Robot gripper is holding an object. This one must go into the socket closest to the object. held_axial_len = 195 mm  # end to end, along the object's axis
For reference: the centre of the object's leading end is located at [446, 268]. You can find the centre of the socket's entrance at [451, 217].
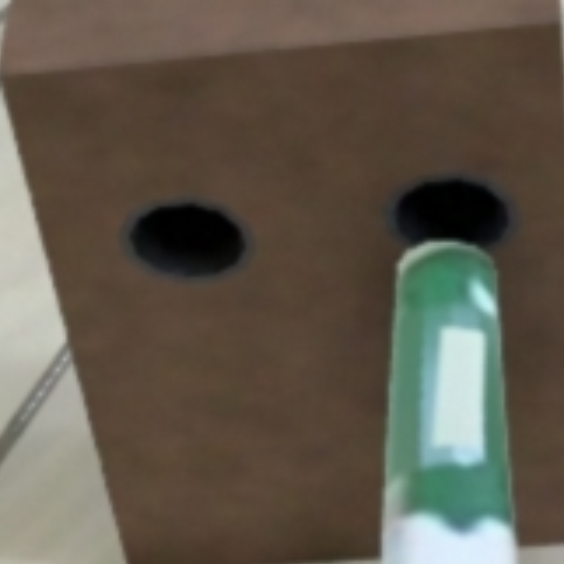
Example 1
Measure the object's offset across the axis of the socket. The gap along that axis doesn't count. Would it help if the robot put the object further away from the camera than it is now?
No
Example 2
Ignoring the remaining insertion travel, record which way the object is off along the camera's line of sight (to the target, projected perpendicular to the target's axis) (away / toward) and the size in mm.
Away, 2.1 mm
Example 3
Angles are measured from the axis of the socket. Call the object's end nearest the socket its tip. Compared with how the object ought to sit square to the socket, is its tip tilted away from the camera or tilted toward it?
Toward it
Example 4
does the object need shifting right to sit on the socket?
yes
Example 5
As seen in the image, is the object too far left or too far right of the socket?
Too far left
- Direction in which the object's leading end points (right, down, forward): [0.00, -0.78, 0.62]
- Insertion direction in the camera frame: [0.00, -0.70, 0.71]
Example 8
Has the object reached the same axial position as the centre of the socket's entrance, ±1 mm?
No
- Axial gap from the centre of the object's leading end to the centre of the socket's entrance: 6.7 mm
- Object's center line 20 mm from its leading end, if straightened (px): [451, 386]
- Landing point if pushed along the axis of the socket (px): [445, 232]
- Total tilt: 7°
